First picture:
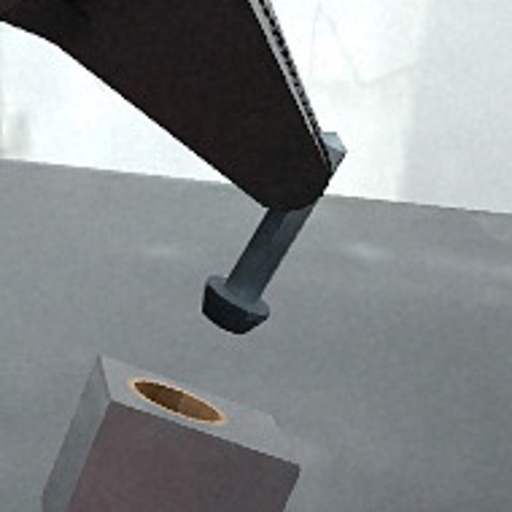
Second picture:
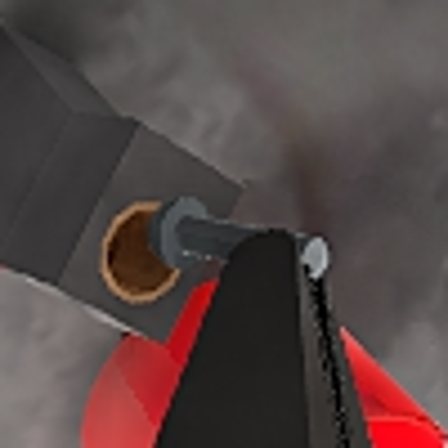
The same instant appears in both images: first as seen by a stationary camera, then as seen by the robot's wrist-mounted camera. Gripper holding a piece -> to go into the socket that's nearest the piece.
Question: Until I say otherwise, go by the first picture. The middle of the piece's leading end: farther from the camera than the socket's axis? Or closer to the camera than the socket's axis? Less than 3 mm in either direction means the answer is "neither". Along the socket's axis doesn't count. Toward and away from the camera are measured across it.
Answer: farther

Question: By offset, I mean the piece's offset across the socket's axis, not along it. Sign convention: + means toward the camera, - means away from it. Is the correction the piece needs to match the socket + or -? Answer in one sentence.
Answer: The correction is +.

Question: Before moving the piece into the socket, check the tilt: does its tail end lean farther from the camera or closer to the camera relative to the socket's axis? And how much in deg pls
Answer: 8.8° closer

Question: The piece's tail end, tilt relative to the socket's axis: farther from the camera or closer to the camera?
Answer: closer

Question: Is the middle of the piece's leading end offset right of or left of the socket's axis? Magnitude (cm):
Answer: 0.12 cm right
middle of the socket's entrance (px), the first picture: (177, 401)
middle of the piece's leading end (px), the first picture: (222, 324)
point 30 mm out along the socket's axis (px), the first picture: (290, 131)
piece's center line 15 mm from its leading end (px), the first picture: (292, 204)
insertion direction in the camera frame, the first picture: [-0.38, 0.88, 0.27]
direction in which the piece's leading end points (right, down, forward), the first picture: [-0.48, 0.78, 0.40]
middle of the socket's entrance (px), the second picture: (143, 252)
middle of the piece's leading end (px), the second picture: (161, 228)
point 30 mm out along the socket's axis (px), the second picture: (293, 298)
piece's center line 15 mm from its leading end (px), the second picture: (259, 248)
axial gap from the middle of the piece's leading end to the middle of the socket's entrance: 0.85 cm
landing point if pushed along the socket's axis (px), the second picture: (124, 219)
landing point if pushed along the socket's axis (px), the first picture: (191, 396)
